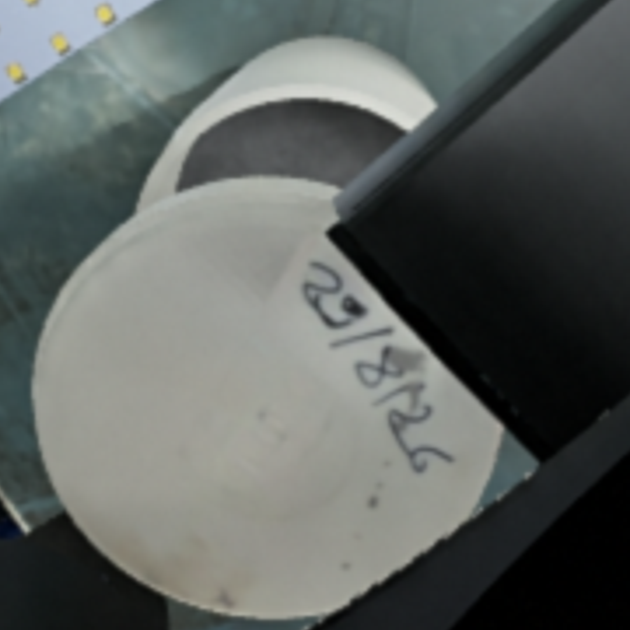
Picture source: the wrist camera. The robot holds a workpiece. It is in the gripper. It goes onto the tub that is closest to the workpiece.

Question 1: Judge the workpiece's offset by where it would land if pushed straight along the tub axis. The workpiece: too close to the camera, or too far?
Too far

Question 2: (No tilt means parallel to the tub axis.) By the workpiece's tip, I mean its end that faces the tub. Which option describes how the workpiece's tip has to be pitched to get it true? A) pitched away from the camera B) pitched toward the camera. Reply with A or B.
B

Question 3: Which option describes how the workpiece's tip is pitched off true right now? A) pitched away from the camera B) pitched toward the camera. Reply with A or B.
A

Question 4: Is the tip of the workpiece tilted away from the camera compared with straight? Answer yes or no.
yes

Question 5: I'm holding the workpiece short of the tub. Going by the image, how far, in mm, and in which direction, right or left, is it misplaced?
2 mm, left
